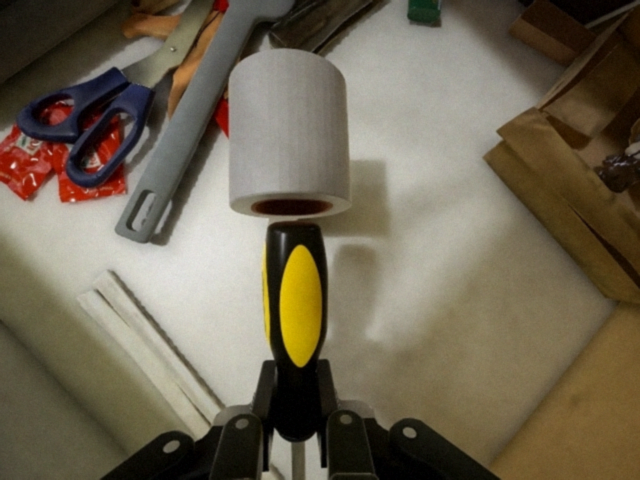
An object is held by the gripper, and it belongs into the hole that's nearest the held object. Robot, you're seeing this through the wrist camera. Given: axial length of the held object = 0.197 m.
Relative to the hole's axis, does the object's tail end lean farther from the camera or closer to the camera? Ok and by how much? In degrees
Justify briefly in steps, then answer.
If it were straight, the object would be seen about 80° from end-on
It's seen about 96° from end-on
Its tail end leans 96 - 80 = 16° farther from the camera, so its leading end points closer to the camera
=> 16 deg farther
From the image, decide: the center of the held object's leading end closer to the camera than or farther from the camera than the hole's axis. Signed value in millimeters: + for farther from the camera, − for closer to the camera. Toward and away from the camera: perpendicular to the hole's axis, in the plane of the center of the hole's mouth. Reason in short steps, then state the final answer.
Leading end at (293, 221), hole at (291, 208)
Gap along the axis ≈ 7.0 mm
Pushed straight in, it lands at (293, 204)
Its miss has a component of 4.2 px closer to the camera
Scale that way ≈ 0.52 px/mm
Offset = 4.2 / 0.52 = 8.1 mm
=> -8.1
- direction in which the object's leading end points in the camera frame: [0.00, -0.99, -0.17]
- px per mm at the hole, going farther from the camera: 0.5
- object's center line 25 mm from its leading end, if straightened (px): (295, 282)
